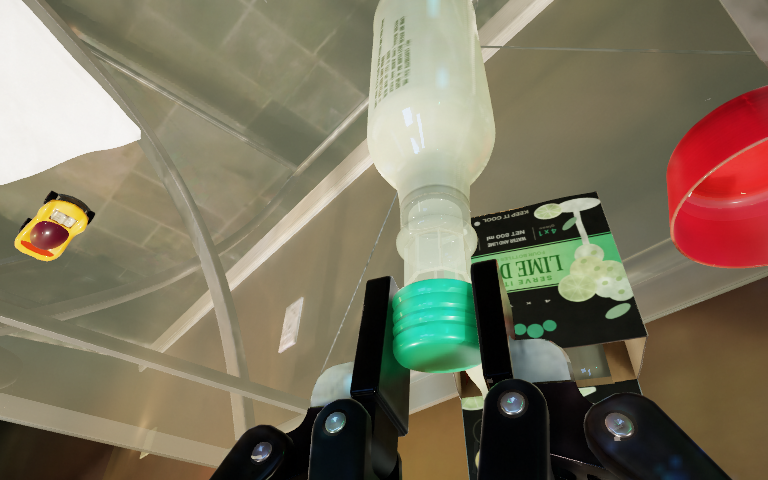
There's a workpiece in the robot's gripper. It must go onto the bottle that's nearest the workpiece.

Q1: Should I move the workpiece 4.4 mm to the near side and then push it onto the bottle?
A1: Not yet. That move goes the wrong way. Swing the workpiece's rear end 7 deg to the near side, pivoting on its leading end. Shift the workpiece 4.4 mm to the far side. Then push it straight on.
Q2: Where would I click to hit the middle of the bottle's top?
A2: (438, 286)
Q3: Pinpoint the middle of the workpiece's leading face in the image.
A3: (438, 298)
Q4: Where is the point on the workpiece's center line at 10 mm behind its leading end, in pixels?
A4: (440, 332)
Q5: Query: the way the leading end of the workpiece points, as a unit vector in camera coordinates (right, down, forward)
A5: [0.00, -0.84, 0.54]
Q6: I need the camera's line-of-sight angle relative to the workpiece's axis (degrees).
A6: 64
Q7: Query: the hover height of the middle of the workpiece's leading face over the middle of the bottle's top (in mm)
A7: 7.0
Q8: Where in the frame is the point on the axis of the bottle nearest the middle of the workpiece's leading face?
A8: (440, 306)
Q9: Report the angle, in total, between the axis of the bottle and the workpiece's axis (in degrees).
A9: 7
